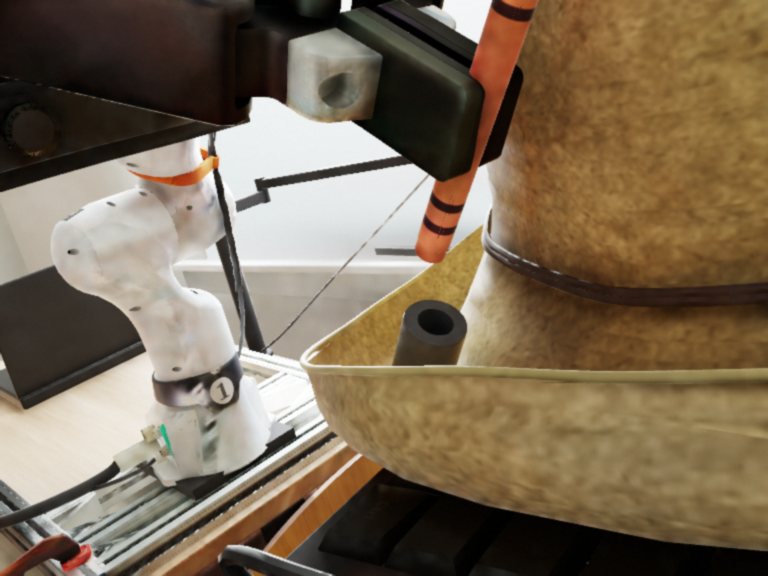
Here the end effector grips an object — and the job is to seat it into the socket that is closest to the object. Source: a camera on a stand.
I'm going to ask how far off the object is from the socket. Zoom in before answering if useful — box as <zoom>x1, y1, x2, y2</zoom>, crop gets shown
<zoom>290, 120, 560, 390</zoom>
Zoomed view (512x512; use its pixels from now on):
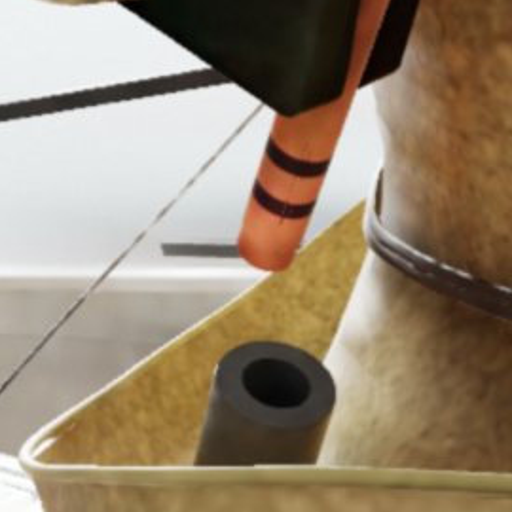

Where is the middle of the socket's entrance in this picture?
(276,382)

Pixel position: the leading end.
(264,252)

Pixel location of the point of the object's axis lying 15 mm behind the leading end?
(295,160)

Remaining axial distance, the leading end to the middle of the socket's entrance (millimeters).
17.8 mm

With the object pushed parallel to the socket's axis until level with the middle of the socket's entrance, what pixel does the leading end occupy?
(239,355)

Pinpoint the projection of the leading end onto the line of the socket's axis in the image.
(303,280)

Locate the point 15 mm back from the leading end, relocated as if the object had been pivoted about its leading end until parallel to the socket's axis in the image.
(288,155)

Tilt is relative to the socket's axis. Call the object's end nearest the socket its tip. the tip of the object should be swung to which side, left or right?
right

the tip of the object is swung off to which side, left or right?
left

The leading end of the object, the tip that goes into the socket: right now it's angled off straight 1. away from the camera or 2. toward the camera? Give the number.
1

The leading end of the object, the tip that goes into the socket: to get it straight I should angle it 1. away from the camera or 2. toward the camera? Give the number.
2

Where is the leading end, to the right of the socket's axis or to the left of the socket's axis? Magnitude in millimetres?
Left, 5.6 mm

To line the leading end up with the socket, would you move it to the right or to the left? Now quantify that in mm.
Right, 5.6 mm

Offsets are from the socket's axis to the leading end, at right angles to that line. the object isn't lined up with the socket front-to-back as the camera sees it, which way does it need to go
forward, toward the camera

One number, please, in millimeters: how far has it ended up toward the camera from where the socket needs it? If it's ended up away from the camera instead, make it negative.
-3.4 mm
